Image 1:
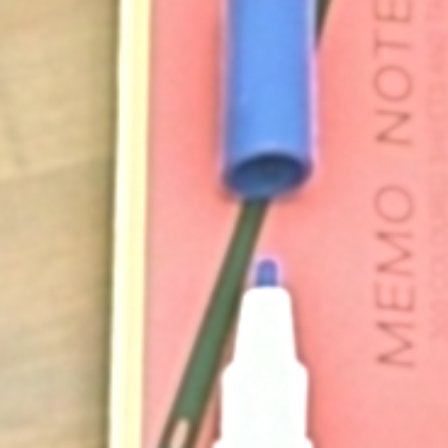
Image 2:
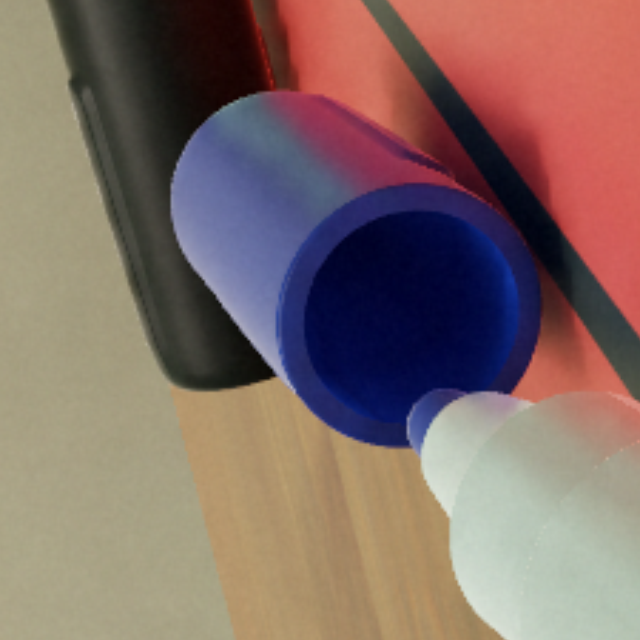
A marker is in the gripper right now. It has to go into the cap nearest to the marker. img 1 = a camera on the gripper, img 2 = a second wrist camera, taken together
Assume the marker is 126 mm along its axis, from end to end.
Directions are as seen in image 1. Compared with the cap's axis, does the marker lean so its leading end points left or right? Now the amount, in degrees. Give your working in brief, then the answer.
Leading end at [267, 259]
20 mm back along its center line: [263, 387]
If it were straight, that would be at [266, 384]
The difference has a component of 2.9 px left
At about 6.61 px/mm, that's 2.9 / 6.61 = 0.4 mm
Its rear end leans asin(0.4 / 20) = 1° that way, so its leading end points right
So: 1° right
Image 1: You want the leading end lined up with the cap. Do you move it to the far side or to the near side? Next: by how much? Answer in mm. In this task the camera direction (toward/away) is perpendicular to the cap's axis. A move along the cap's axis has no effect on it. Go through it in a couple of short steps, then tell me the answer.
Image 1: leading end at [267, 259], cap at [267, 175]
Image 2: leading end at [437, 421], cap at [413, 318]
Let g be the gap along the axis, d the offset away from image 1's camera, and s the offset to the right in image 1
s ≈ 0.1 mm
In image 1 it looks 12.0 mm out along the axis: 0.86 g + 0.5 d = 12.0
In image 2 it looks 3.0 mm across the axis (down is positive): -0.94 d - 0.35 s = 3.0
Solving: g = 15.8 mm, d = -3.2 mm
So: 3.2 mm to the far side
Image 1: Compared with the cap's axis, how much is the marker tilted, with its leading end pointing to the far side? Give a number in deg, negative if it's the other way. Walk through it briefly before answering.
If it were straight, the marker would be seen about 64° from end-on
It's seen about 69° from end-on
Its rear end leans 69 - 64 = 5° to the far side, so its leading end points to the near side
So: -5
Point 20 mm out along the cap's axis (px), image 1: [266, 294]
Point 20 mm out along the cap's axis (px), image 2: [519, 414]
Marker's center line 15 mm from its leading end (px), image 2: [551, 502]
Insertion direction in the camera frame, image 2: [-0.42, -0.22, 0.88]
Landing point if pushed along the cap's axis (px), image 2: [360, 344]
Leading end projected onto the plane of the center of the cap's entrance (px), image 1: [267, 164]
